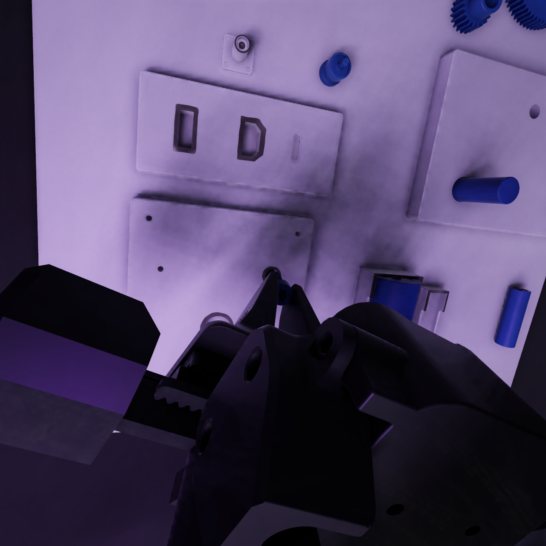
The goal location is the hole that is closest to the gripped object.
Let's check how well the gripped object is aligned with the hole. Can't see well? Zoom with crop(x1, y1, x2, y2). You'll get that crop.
crop(230, 210, 330, 310)
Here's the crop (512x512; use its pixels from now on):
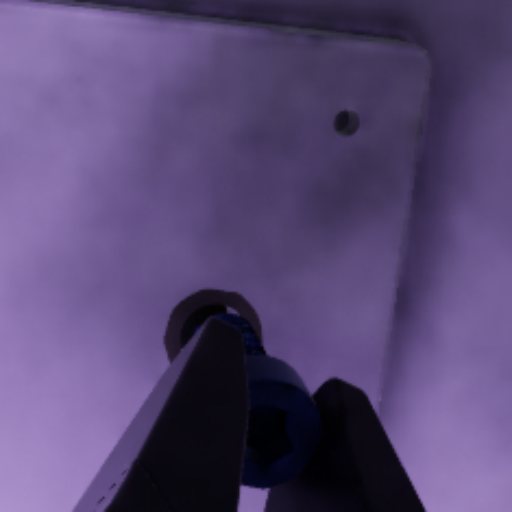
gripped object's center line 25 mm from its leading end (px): [254, 421]
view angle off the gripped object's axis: 21 deg

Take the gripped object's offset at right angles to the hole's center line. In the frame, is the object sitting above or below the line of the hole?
Above

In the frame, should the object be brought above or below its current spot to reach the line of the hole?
Below
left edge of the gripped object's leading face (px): [189, 343]
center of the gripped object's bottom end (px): [223, 342]
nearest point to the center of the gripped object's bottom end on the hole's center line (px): [233, 358]
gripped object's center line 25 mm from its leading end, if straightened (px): [281, 401]

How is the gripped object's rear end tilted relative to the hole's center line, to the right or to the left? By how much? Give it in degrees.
left, 7 deg

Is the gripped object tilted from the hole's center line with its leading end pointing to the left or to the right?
right
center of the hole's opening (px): [213, 337]
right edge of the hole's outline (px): [247, 335]
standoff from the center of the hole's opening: 10.0 mm
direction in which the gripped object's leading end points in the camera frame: [-0.13, -0.33, 0.94]
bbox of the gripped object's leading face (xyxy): [189, 310, 256, 374]
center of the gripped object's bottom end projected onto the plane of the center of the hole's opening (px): [203, 322]

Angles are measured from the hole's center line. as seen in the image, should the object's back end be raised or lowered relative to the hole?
it should be raised.

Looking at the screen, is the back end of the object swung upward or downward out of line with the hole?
downward
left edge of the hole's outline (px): [179, 339]
